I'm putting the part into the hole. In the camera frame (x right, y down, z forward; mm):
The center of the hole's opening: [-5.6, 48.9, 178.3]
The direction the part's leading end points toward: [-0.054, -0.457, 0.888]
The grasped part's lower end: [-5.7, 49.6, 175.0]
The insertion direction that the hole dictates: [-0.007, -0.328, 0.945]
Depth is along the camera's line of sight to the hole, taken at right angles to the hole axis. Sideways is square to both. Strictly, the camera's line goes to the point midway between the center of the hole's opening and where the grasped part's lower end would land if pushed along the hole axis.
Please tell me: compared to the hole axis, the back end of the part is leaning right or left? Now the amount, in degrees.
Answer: Right, 3 degrees
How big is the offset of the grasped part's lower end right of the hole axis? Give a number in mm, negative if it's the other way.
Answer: -0.1
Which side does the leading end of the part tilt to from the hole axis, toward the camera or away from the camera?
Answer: Toward
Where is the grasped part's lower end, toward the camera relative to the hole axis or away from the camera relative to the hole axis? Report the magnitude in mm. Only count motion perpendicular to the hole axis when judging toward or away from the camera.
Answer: Toward, 0.3 mm
